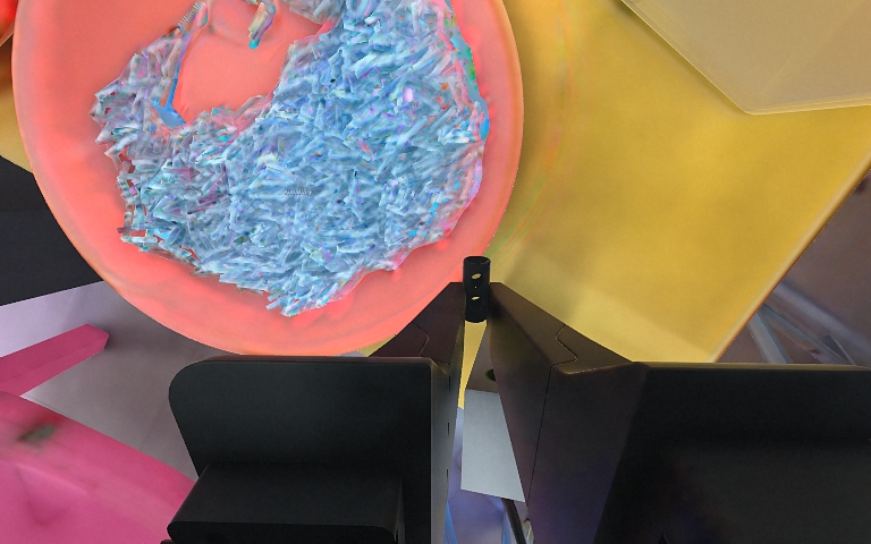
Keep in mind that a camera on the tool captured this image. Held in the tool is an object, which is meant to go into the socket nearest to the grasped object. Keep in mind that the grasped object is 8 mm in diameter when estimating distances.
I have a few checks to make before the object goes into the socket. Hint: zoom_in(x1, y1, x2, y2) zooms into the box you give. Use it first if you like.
zoom_in(380, 220, 600, 440)
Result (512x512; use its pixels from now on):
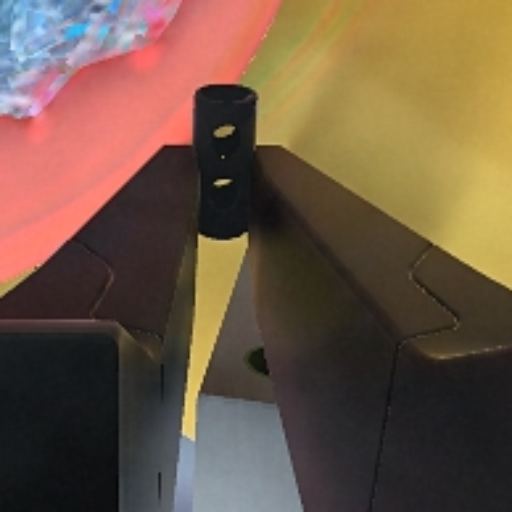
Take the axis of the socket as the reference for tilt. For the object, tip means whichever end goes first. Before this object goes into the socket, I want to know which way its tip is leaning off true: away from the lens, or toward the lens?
Away from the lens
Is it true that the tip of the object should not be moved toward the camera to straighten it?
No
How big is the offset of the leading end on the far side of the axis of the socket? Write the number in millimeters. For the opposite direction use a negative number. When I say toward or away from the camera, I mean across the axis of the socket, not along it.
-4.5
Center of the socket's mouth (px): x=282, y=362
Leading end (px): x=219, y=227
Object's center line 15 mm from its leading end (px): x=224, y=119
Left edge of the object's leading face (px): x=189, y=225
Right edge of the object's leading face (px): x=250, y=230
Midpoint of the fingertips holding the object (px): x=212, y=183
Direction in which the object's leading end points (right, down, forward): [0.00, 0.93, 0.36]
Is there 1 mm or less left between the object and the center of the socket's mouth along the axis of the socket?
No
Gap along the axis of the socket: 20.3 mm
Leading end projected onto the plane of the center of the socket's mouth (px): x=214, y=371
